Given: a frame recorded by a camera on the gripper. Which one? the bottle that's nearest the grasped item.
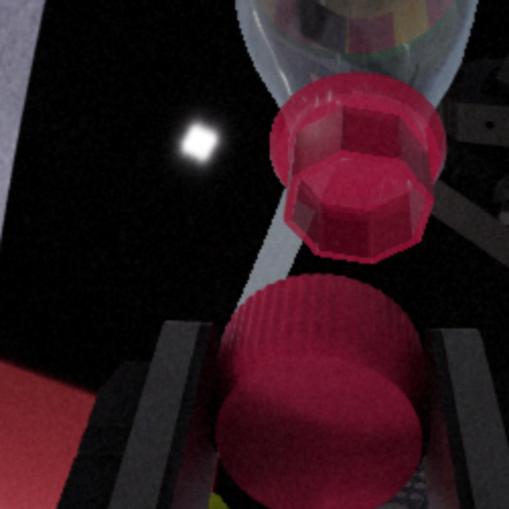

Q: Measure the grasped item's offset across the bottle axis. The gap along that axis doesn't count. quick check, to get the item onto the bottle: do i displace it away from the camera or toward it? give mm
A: toward the camera, 11 mm

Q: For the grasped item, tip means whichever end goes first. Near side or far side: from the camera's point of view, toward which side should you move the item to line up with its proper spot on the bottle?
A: Near side

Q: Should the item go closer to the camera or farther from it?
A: Closer

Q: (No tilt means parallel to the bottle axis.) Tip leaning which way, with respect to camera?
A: Away from the camera.

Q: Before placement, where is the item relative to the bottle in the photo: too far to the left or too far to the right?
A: It's too far to the left.

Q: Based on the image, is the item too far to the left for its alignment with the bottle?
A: Yes

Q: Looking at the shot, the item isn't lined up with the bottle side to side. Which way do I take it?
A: Right
